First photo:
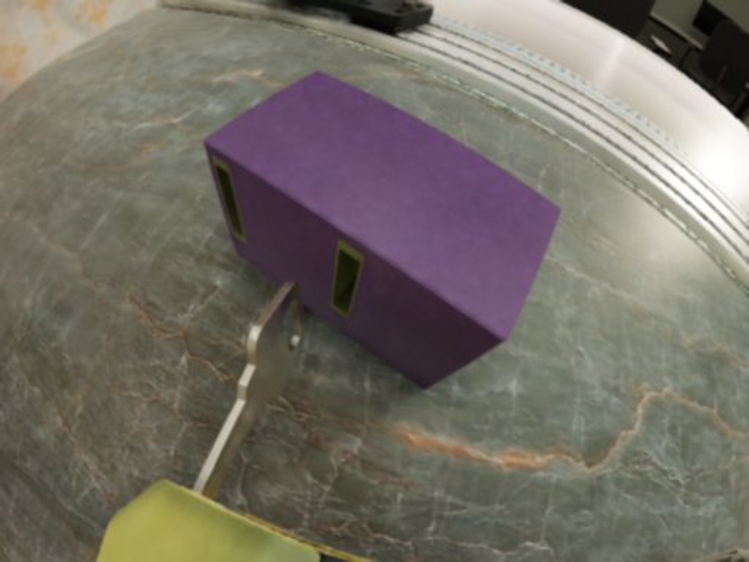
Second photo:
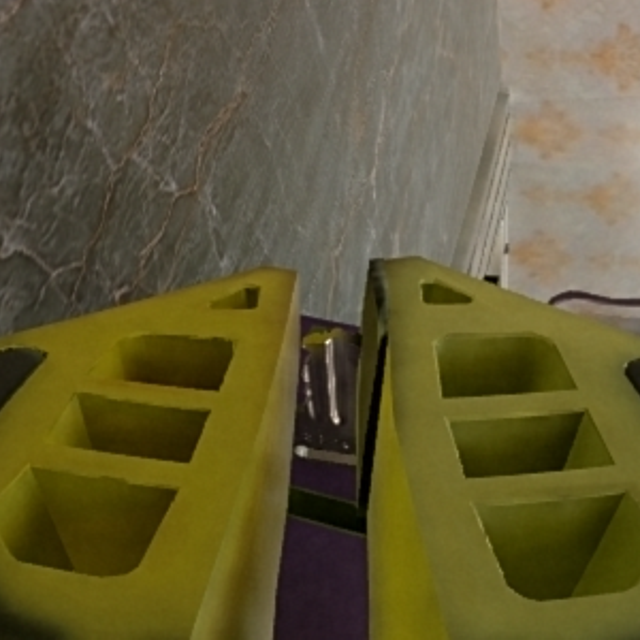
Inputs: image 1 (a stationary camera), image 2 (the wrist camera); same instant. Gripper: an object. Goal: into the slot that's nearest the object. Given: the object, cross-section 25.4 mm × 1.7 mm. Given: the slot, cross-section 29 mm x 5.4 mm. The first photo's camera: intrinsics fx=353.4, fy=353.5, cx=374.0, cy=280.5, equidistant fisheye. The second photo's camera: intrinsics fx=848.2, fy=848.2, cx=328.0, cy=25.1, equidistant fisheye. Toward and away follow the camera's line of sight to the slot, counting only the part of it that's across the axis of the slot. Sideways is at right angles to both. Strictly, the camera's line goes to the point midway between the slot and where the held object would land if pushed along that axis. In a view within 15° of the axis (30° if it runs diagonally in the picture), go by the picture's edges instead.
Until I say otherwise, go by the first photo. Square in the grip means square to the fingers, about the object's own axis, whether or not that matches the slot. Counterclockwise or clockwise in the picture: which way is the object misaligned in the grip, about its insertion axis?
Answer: clockwise
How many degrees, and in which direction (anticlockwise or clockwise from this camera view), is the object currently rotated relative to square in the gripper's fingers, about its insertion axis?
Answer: 9°, clockwise
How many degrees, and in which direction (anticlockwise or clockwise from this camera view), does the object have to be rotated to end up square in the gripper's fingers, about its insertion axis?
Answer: 9°, anticlockwise
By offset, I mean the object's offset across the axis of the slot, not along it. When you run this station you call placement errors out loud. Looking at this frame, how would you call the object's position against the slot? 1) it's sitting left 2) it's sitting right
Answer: 1
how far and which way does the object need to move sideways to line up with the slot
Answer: 4.6 mm right
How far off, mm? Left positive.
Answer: 4.6 mm
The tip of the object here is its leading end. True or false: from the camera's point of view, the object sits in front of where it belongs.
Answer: True
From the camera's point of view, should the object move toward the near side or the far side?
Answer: Toward the far side.
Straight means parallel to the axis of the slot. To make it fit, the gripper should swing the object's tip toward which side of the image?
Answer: Right
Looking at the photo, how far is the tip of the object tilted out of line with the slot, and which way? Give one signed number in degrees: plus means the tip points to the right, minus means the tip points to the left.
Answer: -11°
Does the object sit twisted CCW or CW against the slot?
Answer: It sits twisted 11° CCW.
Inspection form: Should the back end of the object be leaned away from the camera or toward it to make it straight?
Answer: The back end should be leaned 16° away from the camera.
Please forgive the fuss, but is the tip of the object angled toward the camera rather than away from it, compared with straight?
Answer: No
